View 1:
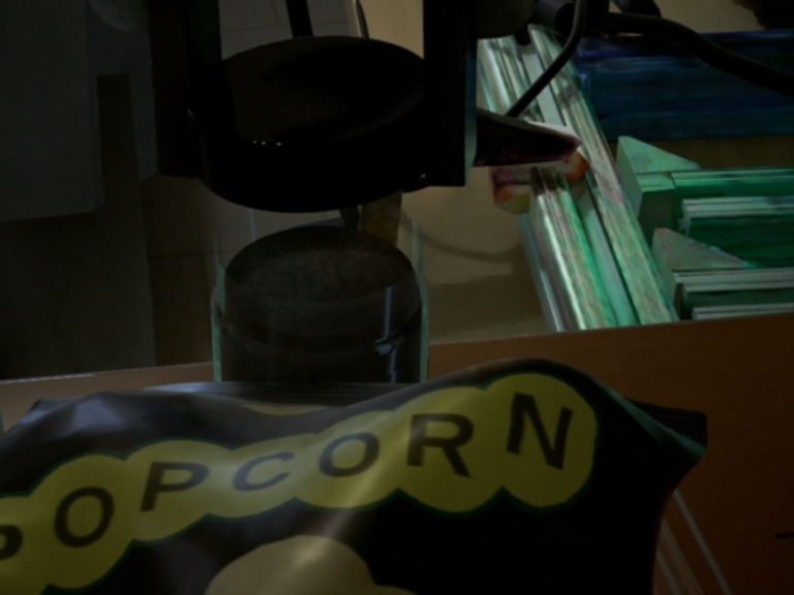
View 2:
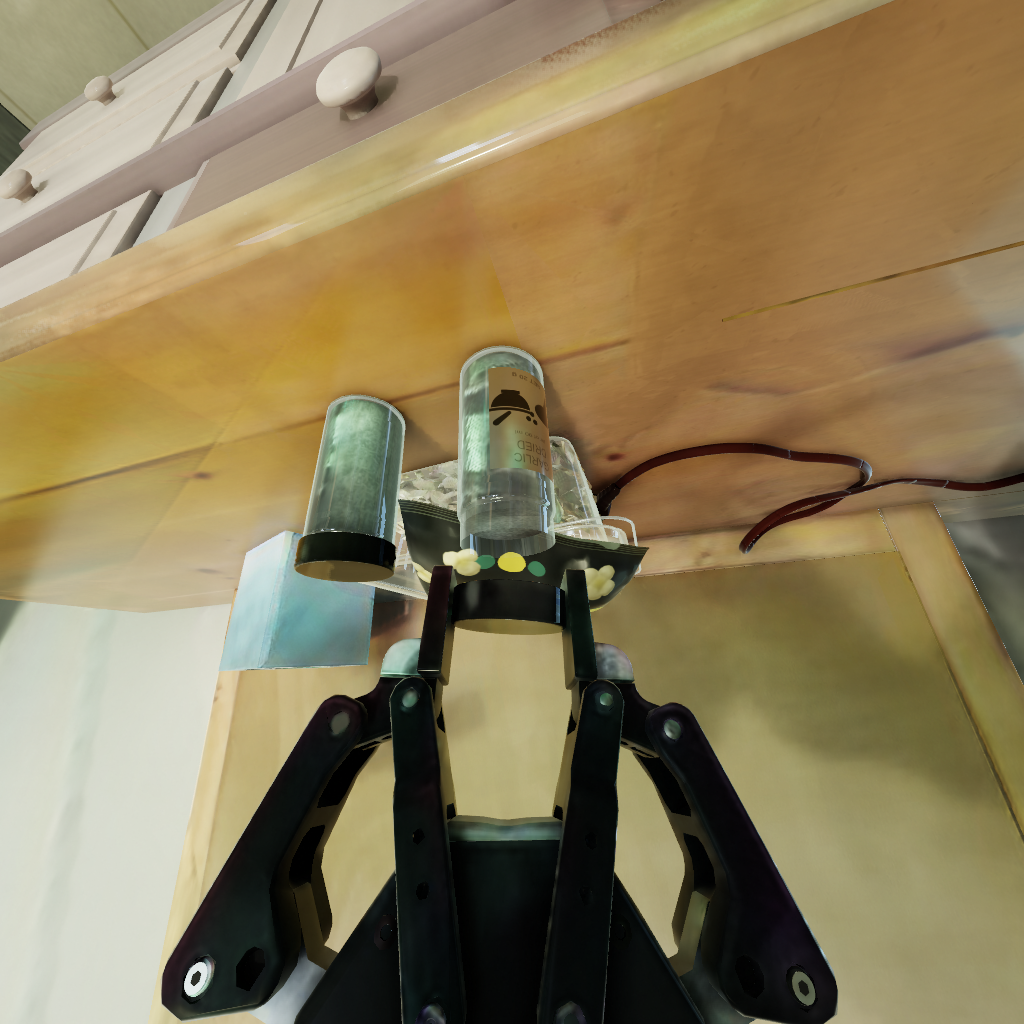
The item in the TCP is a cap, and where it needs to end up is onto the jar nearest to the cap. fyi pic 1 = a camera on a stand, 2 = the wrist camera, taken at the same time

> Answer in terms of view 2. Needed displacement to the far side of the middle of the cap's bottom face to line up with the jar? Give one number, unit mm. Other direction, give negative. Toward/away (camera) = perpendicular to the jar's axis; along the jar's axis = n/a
-0.5
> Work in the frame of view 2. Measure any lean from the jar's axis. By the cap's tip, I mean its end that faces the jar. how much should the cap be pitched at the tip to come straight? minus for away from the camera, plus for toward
+2°
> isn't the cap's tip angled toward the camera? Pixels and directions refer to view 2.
no
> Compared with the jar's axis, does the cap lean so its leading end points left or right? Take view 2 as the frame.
right
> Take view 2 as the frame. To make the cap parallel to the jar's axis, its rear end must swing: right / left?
right
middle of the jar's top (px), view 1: (319, 278)
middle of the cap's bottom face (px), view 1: (317, 151)
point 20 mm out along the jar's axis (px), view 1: (317, 189)
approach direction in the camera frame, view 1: [-0.01, 0.81, 0.58]
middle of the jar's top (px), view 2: (507, 525)
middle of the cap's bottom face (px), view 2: (510, 593)
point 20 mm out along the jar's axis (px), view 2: (508, 572)
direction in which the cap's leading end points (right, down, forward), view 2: [0.05, -0.90, 0.42]
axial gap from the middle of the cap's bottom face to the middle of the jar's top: 28.3 mm
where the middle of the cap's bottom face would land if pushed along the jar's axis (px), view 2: (507, 526)
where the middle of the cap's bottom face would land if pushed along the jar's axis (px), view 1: (320, 279)
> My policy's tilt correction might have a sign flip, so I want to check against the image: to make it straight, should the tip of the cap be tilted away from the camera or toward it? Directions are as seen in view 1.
The tip should be tilted away from the camera.
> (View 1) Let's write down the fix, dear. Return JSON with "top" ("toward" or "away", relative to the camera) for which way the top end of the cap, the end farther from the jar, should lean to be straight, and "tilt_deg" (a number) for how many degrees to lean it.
{"top": "toward", "tilt_deg": 3}
